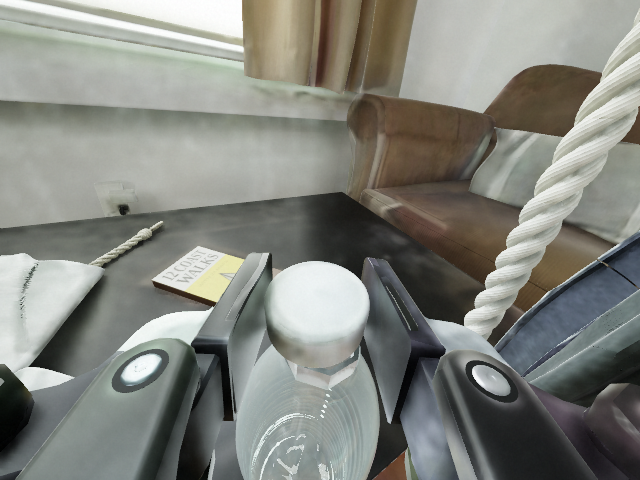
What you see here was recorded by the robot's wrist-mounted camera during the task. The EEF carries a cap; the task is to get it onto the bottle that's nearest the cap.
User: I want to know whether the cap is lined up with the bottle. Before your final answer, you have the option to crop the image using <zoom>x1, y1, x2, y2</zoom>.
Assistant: <zoom>230, 230, 390, 390</zoom>
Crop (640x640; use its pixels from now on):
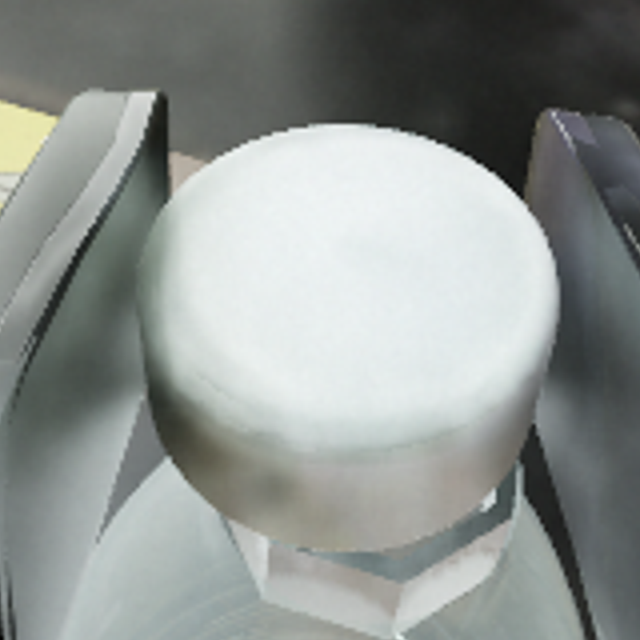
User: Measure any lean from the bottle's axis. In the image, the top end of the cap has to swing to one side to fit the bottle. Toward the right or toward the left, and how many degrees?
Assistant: Toward the right, 3.4°
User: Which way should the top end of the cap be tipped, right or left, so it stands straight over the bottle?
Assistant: It should be tipped right.
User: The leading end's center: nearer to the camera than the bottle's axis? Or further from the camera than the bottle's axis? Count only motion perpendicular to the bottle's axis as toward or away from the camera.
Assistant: Further
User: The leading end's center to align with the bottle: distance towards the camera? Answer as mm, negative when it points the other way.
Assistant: 2.1
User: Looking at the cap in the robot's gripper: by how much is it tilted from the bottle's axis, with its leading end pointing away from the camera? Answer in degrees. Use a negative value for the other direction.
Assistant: 1.0
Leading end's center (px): [343, 356]
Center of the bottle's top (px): [374, 415]
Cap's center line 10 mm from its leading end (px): [348, 267]
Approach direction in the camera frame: [-0.11, 0.83, 0.55]
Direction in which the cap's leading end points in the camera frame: [-0.05, 0.83, 0.56]
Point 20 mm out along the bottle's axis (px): [410, 230]
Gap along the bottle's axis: 3.4 mm
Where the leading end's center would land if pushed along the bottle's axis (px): [339, 383]
